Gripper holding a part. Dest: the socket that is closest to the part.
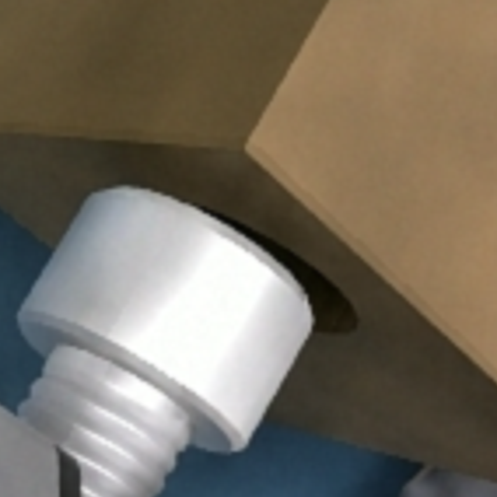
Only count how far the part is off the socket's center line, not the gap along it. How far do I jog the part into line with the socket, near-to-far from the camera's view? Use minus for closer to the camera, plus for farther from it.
+9 mm
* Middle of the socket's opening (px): (244, 267)
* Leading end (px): (205, 250)
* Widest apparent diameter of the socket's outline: 254 px
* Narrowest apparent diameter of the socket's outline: 71 px
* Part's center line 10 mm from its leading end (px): (125, 388)
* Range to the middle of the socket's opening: 12.2 cm
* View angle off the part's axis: 74 degrees
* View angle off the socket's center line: 74 degrees
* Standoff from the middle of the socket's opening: 3 mm
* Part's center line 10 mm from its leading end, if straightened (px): (126, 389)
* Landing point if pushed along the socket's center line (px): (227, 211)
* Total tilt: 1 degree
